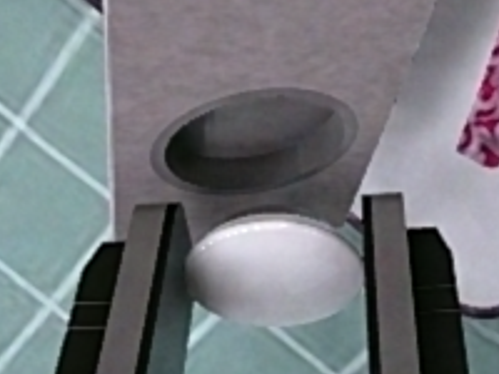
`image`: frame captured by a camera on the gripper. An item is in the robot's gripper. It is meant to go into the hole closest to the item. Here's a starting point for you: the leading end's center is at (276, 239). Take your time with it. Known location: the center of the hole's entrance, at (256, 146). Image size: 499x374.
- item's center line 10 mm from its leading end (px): (274, 292)
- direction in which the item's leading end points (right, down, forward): [-0.05, -0.67, 0.74]
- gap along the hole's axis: 13.2 mm
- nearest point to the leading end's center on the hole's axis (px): (269, 218)
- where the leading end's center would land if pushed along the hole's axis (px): (264, 168)

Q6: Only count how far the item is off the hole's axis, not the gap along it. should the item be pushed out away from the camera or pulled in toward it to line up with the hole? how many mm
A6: pulled in toward the camera, 8.6 mm

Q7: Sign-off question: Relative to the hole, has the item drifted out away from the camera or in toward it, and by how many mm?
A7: Out away from the camera, 8.6 mm

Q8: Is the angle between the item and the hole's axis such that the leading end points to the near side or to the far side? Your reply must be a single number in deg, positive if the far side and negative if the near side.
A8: 11.5

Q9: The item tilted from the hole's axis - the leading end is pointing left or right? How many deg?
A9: 10.4° right

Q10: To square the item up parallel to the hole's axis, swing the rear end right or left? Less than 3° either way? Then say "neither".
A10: right
